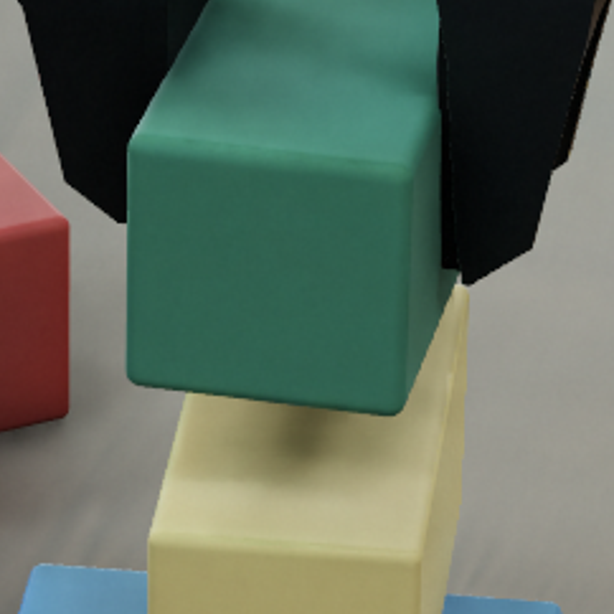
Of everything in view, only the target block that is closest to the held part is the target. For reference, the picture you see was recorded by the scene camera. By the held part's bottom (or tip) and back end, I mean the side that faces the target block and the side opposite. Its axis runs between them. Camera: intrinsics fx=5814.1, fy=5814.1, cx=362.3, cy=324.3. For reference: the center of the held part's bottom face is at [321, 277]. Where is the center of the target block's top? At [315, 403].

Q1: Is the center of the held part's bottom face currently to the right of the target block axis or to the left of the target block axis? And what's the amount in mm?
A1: right, 0.3 mm
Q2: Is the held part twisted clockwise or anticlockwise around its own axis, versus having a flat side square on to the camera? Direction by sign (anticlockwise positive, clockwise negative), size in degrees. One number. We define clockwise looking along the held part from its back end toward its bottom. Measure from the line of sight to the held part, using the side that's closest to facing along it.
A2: -11
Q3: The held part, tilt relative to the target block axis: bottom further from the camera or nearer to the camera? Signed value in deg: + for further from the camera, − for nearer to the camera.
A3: -1
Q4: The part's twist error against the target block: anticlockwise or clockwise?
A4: The twist error is clockwise.
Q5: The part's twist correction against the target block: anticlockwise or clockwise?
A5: The twist correction is anticlockwise.
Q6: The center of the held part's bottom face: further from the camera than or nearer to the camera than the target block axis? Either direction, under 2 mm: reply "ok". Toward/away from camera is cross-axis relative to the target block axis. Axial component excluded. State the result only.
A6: further
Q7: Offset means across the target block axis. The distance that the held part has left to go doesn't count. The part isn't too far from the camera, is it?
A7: Yes, it is.
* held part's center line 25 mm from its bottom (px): [326, 71]
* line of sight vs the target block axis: 61 degrees
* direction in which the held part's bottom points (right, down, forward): [-0.03, 0.88, 0.47]
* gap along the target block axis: 12.7 mm
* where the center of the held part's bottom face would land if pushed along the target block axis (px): [318, 378]
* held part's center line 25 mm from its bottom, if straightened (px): [325, 72]
